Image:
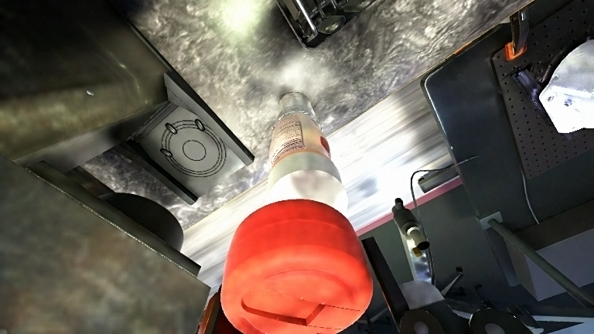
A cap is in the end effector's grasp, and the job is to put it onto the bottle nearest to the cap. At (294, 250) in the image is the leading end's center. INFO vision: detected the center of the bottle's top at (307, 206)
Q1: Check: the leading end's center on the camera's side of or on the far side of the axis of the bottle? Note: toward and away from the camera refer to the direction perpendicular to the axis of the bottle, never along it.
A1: camera's side

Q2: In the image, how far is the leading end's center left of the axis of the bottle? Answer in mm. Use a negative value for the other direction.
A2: 10.8

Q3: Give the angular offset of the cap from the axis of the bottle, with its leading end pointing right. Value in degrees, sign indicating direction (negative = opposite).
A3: -1.2

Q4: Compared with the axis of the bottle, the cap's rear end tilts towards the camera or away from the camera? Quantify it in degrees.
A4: 0.0°

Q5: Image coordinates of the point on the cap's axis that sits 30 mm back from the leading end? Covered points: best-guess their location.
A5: (297, 303)

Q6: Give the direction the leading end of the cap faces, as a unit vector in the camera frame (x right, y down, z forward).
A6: [-0.06, -0.47, 0.88]

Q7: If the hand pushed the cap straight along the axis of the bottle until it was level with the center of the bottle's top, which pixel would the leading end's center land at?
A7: (292, 200)

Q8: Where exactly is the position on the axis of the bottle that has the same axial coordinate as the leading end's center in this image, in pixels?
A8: (313, 256)
